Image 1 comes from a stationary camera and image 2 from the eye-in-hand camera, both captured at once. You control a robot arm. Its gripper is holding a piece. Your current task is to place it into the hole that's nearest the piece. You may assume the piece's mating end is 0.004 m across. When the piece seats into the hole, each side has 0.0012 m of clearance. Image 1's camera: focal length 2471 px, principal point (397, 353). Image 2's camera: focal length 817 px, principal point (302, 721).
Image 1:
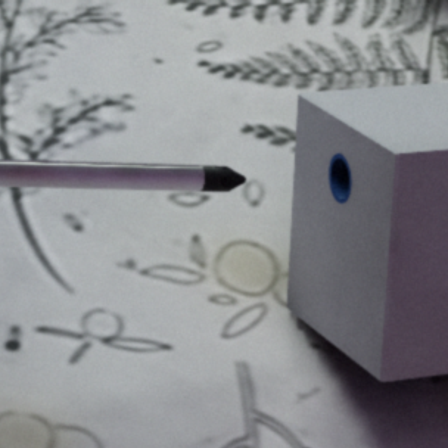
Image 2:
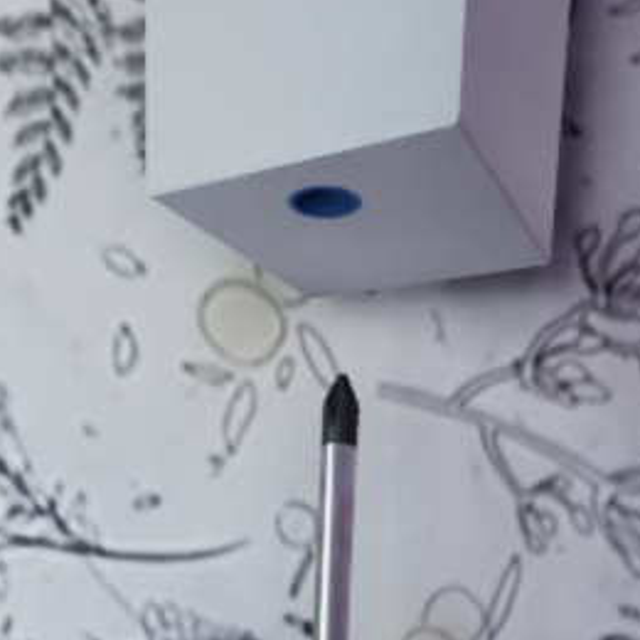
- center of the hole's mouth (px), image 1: (340, 178)
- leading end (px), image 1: (244, 179)
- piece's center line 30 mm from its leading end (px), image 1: (62, 174)
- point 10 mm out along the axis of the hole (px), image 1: (282, 183)
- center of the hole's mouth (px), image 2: (324, 202)
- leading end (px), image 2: (342, 375)
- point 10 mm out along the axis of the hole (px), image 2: (321, 302)
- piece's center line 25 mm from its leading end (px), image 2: (331, 609)
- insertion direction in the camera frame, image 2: [0.03, -0.98, -0.18]
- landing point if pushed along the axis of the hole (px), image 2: (349, 185)
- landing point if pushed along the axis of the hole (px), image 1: (352, 170)
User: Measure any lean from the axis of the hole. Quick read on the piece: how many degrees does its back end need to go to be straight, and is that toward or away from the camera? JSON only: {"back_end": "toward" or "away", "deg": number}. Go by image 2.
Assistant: {"back_end": "away", "deg": 7.2}
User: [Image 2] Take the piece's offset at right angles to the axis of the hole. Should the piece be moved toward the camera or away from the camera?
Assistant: away from the camera
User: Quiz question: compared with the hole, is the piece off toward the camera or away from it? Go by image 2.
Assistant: Toward it
